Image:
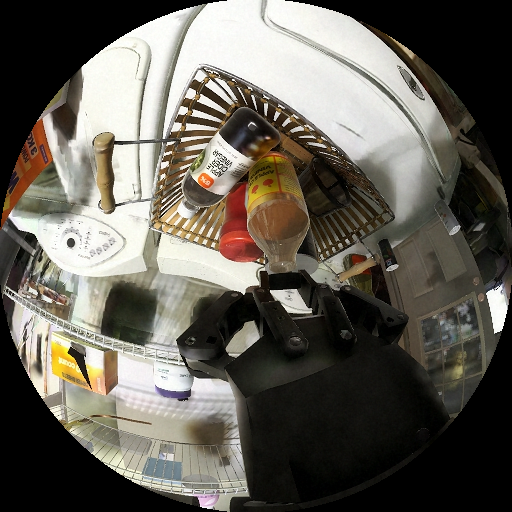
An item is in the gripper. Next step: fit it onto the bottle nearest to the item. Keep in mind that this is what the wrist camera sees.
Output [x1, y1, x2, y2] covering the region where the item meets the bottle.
[220, 210, 320, 310]
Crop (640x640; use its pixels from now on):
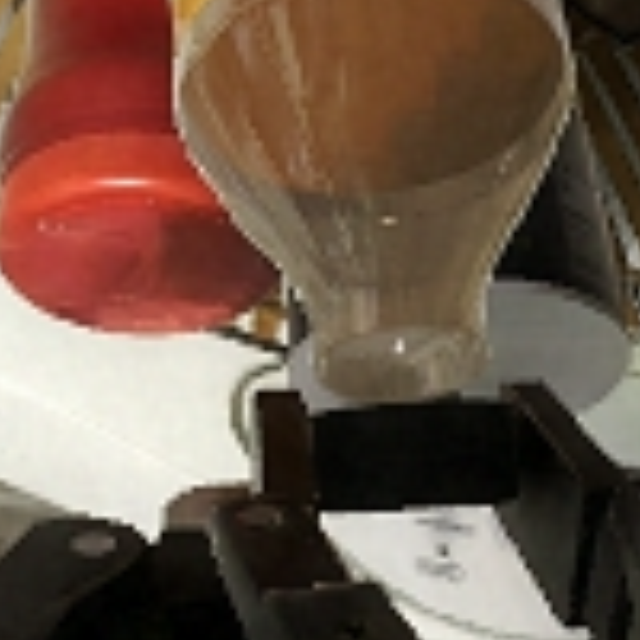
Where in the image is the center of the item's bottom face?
(409, 411)
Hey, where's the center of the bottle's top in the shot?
(401, 367)
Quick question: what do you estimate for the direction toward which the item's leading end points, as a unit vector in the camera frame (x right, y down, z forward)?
[-0.04, -0.98, 0.20]
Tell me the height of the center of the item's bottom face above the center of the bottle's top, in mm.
8
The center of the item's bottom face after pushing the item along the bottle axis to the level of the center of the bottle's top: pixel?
(406, 358)
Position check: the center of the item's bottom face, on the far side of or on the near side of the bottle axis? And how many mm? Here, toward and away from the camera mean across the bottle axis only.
3 mm to the near side
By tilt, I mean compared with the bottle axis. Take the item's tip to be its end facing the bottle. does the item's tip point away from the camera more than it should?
no
